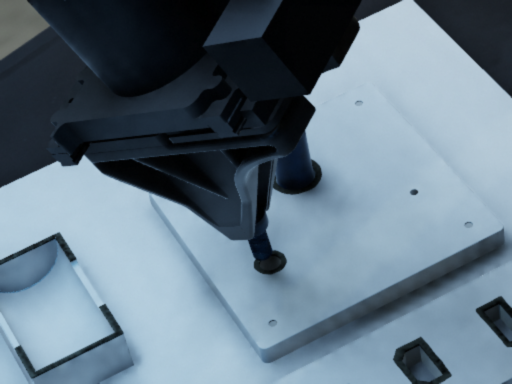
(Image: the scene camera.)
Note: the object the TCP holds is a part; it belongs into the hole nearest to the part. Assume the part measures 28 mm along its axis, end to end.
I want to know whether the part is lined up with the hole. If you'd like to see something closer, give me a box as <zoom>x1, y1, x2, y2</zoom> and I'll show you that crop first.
<zoom>210, 180, 310, 280</zoom>
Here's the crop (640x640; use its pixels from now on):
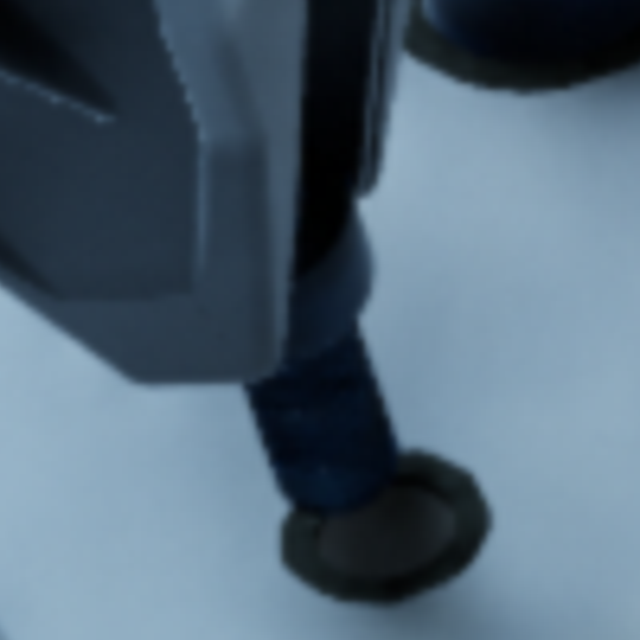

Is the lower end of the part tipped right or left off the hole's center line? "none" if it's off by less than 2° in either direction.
right

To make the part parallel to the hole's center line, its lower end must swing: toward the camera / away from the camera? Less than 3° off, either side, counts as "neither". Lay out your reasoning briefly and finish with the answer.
If it were straight, the part would be seen about 44° from end-on
It's seen about 36° from end-on
Its upper end leans 44 - 36 = 8° toward the camera, so its lower end points away from the camera
So: toward

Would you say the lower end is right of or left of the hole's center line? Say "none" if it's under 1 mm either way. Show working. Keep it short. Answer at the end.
Lower end at [338, 467], hole at [384, 526]
Gap along the axis ≈ 6.2 mm
Pushed straight in, it lands at [354, 533]
Its miss has a component of 31.5 px left
Scale that way ≈ 15.85 px/mm
Offset = 31.5 / 15.85 = 2.0 mm
So: left

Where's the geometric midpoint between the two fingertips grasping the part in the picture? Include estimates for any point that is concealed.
[269, 275]

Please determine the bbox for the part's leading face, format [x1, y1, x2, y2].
[276, 414, 401, 520]

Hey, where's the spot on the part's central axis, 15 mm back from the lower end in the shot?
[292, 331]

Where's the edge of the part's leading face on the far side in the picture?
[326, 416]

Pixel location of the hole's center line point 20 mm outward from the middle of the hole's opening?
[335, 309]

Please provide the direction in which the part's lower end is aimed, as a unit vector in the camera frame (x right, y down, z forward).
[0.19, 0.59, 0.79]

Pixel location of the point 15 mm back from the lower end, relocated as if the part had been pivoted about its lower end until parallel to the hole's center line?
[300, 303]

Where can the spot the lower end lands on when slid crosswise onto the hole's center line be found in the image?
[369, 460]
